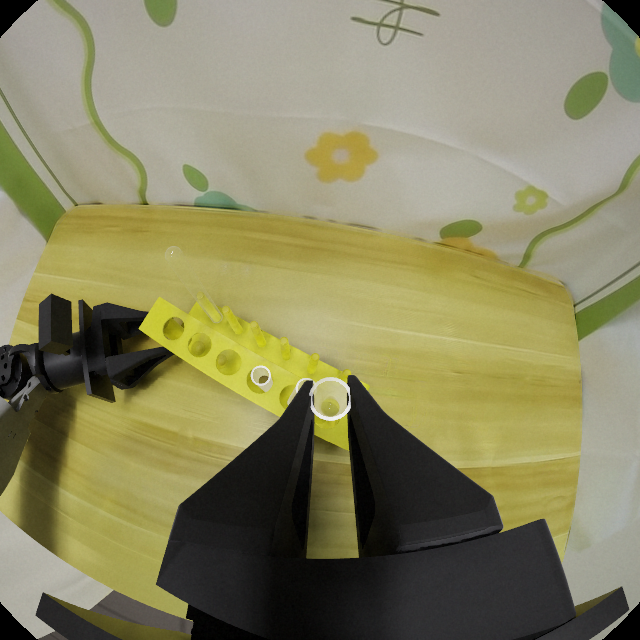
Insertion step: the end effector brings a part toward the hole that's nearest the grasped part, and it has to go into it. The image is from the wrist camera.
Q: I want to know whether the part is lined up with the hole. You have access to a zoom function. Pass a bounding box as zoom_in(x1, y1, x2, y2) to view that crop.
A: zoom_in(280, 350, 380, 450)
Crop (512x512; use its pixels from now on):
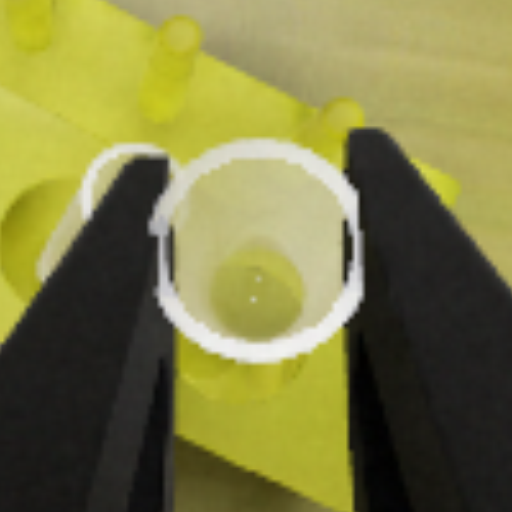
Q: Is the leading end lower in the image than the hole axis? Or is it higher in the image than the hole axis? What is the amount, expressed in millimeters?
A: 6.2 mm higher
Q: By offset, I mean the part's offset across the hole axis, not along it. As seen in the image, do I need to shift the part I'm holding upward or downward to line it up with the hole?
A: downward
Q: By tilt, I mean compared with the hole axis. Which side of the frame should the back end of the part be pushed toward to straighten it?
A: Right
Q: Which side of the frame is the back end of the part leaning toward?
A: Left
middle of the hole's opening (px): (240, 335)
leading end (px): (257, 294)
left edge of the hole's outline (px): (169, 335)
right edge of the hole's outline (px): (310, 334)
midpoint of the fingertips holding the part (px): (257, 203)
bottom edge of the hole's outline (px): (240, 404)
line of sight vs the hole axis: 6°
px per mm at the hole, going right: 6.1
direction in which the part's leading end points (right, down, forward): [0.03, 0.31, 0.95]
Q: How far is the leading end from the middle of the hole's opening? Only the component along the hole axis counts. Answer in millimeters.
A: Unclear when looking along the axis: roughly 0 to 24 mm. A side view would help.
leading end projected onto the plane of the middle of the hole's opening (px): (246, 297)
